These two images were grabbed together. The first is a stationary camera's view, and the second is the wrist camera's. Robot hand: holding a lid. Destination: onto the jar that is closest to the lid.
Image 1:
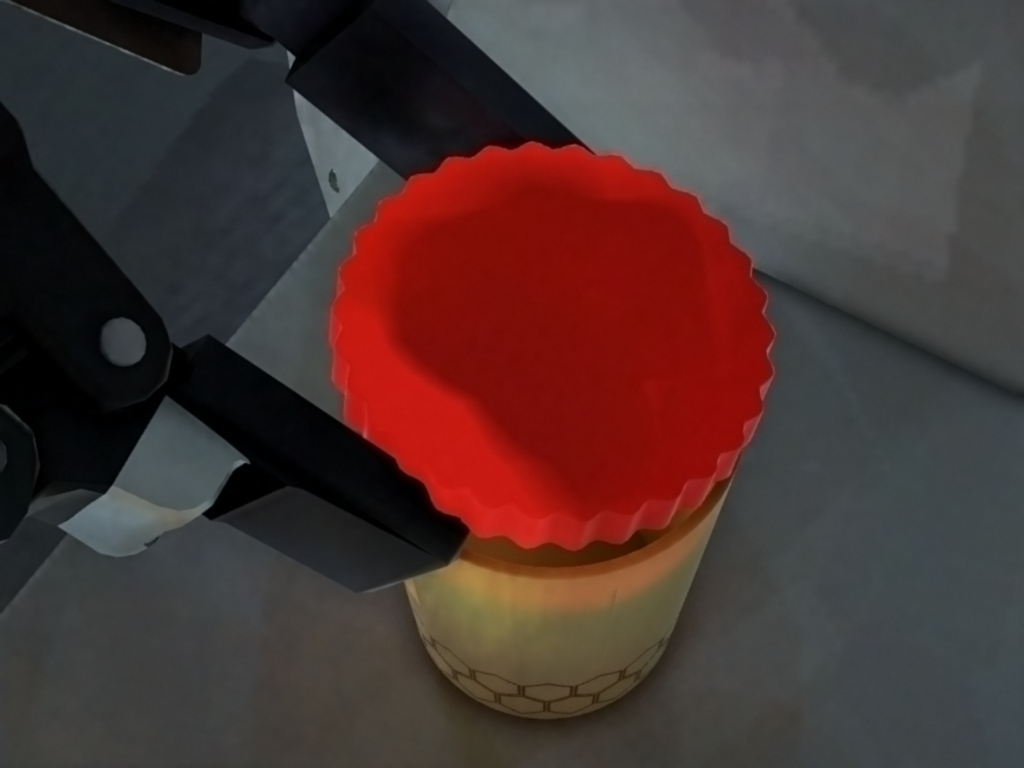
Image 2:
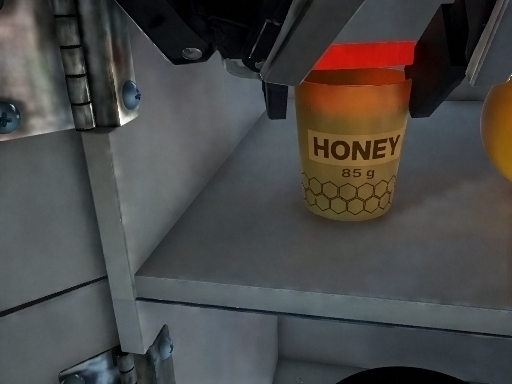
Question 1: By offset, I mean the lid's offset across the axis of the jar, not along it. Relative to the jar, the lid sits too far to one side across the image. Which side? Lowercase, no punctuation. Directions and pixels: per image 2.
left

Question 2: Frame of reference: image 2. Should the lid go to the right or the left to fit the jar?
It should go to the right.

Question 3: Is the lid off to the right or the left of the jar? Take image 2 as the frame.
It's off to the left.

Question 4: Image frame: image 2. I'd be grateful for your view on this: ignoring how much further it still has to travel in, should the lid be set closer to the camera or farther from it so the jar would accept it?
farther

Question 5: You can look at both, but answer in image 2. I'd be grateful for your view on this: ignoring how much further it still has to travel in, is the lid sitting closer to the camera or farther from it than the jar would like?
closer

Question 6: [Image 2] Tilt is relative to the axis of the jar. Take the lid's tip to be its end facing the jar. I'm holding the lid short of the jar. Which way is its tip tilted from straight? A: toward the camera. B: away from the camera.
A

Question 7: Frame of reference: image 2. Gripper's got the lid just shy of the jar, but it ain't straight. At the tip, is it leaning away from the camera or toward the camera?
Toward

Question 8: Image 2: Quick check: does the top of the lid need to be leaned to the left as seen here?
No.

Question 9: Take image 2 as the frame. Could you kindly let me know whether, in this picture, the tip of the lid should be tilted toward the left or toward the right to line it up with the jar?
The tip should be tilted toward the left.
